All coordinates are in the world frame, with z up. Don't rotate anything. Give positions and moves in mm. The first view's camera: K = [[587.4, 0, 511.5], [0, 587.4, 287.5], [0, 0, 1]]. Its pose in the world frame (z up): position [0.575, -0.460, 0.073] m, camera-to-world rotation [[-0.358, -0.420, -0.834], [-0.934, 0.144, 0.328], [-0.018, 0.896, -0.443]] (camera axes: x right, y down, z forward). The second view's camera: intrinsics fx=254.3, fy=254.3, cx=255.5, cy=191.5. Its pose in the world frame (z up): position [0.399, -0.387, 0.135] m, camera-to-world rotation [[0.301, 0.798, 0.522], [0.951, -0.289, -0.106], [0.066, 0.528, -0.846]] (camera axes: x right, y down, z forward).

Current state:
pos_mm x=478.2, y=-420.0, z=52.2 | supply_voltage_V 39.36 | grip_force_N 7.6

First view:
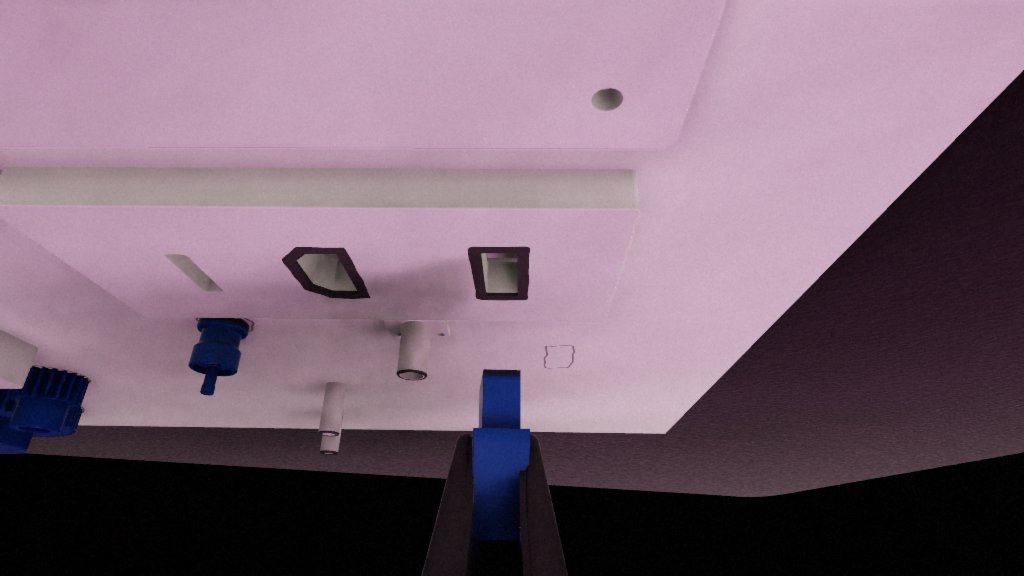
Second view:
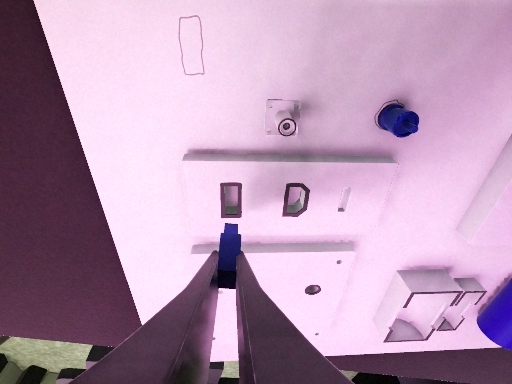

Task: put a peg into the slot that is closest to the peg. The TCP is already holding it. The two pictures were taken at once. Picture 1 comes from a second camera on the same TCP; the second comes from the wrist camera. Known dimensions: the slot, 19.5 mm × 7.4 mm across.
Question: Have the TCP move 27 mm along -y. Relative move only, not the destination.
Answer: x=0.0, y=-27.0, z=0.0
